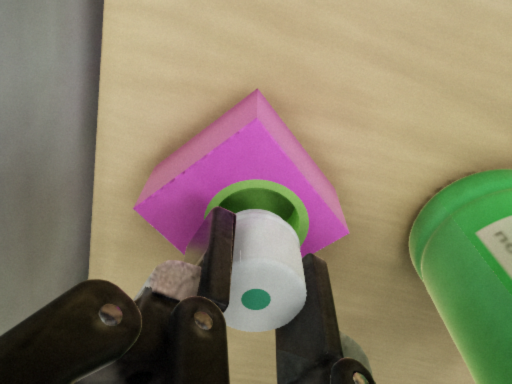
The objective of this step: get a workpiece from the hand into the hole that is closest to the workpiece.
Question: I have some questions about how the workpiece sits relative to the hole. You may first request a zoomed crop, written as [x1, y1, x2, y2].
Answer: [150, 160, 340, 350]
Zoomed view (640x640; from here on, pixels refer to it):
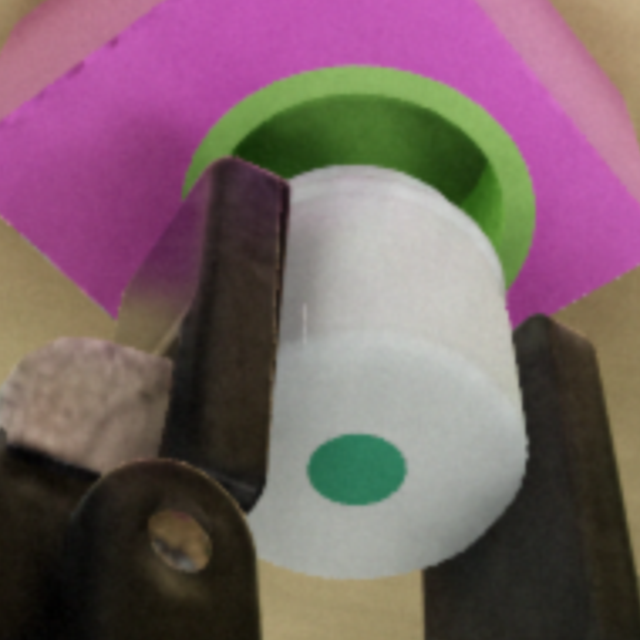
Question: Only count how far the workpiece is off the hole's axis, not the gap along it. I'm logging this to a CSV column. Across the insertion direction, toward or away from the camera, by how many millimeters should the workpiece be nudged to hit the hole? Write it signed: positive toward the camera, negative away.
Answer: 2.3
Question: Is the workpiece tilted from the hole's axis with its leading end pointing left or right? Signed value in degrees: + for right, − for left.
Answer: -1
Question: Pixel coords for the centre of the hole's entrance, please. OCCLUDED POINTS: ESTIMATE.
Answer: [357, 221]
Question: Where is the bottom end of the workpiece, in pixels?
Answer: [352, 265]
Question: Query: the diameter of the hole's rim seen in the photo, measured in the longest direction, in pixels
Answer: 293
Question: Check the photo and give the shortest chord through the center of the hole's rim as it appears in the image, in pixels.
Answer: 240
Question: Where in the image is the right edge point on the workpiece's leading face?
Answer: [474, 266]
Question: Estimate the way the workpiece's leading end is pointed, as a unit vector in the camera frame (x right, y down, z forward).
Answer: [-0.02, -0.51, 0.86]
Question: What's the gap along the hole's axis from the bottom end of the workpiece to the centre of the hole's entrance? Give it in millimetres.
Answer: 4.9 mm
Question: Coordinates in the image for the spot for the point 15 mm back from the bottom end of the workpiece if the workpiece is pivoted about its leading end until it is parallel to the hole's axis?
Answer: [350, 361]
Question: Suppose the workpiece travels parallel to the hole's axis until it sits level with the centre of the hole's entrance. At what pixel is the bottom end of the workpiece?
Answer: [353, 238]
